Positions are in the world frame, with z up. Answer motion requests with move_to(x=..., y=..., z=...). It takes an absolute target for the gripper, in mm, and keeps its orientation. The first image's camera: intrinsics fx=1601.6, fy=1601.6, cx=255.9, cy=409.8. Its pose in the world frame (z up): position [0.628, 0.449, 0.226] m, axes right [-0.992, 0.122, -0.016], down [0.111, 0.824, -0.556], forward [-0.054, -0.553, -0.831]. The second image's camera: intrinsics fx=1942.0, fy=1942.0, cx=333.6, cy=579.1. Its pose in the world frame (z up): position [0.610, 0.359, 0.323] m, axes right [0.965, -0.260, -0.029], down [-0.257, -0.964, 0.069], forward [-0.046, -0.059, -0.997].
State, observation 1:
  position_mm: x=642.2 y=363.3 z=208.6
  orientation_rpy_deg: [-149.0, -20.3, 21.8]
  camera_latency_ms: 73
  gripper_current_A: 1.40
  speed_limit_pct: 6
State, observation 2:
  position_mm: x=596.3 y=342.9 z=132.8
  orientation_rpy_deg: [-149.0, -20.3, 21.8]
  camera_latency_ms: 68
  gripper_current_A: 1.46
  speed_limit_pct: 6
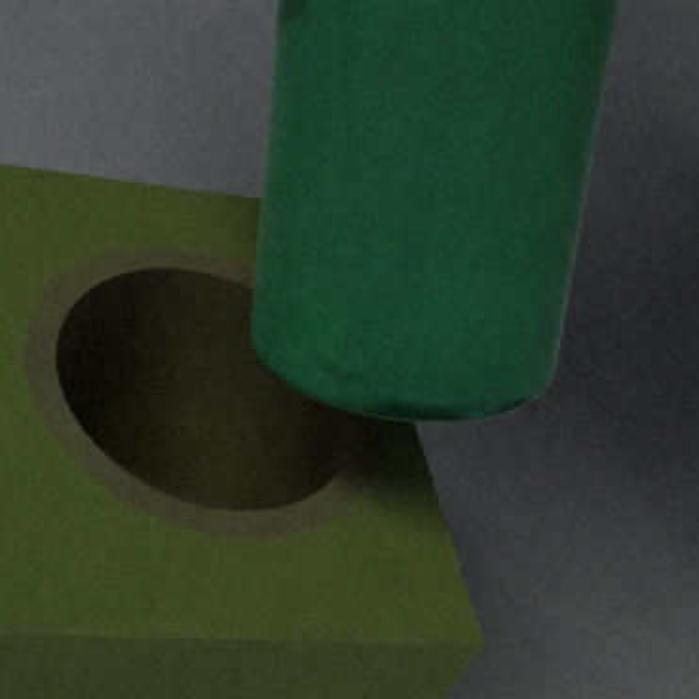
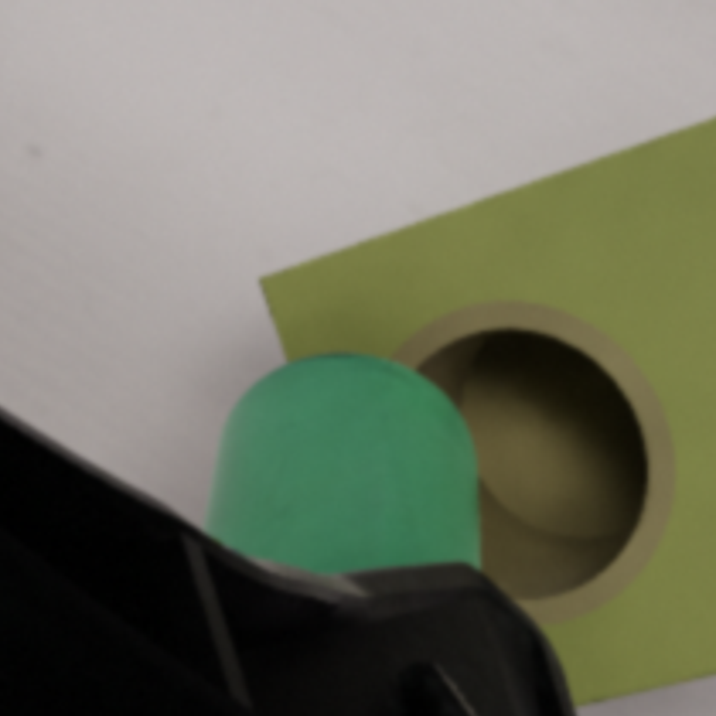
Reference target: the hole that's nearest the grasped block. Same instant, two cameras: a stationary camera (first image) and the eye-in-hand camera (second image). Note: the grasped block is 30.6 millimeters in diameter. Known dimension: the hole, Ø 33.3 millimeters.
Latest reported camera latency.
68 ms
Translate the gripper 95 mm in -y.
move_to(x=596.3, y=247.9, z=132.8)
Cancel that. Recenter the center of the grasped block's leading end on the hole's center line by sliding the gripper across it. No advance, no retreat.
move_to(x=610.2, y=335.9, z=137.4)
